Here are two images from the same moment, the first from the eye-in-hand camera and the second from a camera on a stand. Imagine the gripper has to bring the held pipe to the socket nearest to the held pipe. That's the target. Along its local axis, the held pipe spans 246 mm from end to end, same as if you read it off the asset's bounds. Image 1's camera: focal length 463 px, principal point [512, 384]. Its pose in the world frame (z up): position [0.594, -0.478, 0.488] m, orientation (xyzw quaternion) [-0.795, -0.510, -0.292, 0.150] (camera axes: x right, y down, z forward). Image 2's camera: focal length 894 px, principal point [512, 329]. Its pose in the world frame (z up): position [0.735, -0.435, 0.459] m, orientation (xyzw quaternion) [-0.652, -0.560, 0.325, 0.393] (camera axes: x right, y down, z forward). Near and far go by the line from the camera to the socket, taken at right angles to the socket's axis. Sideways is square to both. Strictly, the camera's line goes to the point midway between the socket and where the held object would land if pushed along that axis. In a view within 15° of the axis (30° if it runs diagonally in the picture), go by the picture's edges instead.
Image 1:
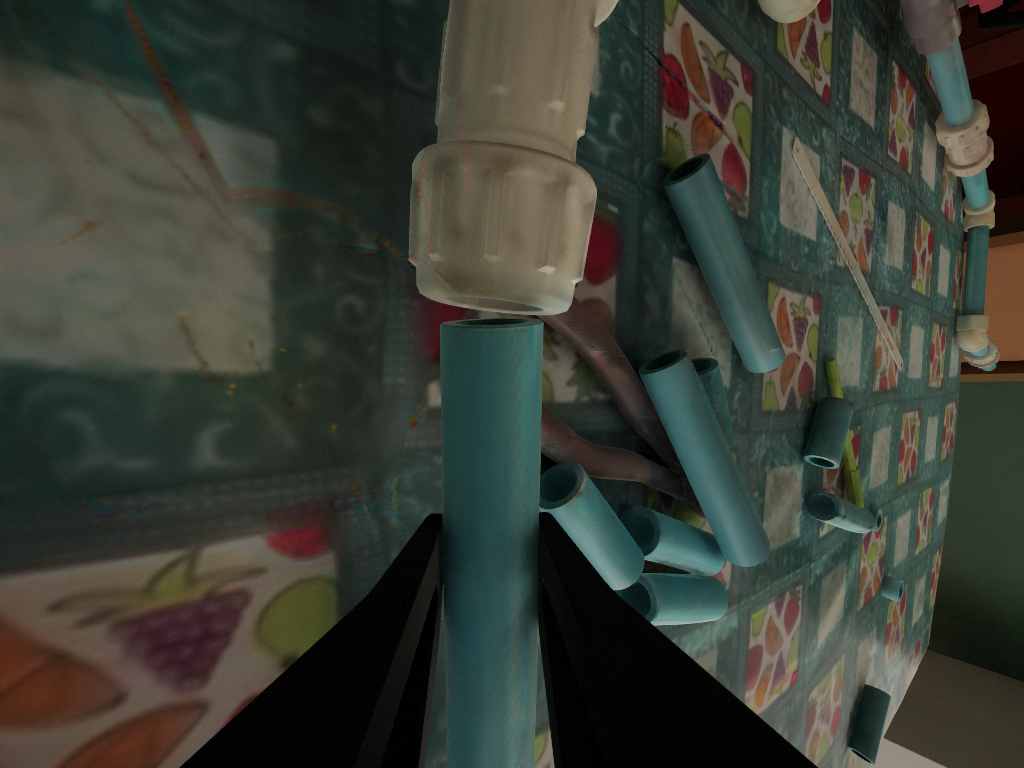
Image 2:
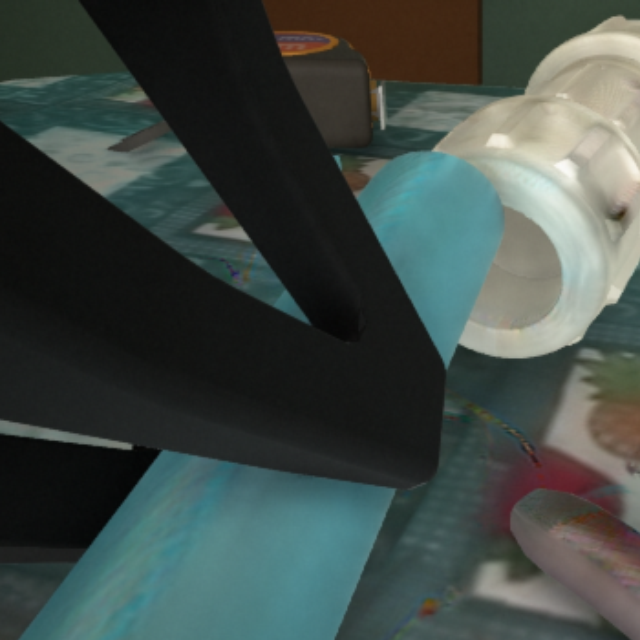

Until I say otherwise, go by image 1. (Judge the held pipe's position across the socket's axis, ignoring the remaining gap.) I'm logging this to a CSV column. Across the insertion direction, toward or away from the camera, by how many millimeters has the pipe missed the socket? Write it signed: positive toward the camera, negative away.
12.3
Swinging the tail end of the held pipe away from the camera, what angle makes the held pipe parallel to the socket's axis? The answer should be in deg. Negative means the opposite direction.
-7
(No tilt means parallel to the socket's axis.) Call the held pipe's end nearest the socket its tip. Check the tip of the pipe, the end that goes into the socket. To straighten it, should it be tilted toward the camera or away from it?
Away from it
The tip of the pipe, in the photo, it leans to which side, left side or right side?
left
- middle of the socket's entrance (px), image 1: [494, 305]
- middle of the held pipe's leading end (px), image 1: [491, 318]
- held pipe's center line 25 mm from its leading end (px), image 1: [491, 437]
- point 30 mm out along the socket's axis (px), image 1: [480, 434]
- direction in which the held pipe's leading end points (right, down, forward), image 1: [0.01, -0.98, -0.18]
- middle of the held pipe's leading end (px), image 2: [435, 214]
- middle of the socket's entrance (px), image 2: [492, 268]
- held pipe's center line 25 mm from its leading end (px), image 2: [384, 302]
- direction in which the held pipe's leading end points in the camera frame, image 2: [0.19, -0.55, 0.81]
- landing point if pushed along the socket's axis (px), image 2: [447, 203]
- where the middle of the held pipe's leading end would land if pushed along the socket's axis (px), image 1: [494, 298]
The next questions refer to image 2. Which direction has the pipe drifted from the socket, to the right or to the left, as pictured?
It has drifted to the left.
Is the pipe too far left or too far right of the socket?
left
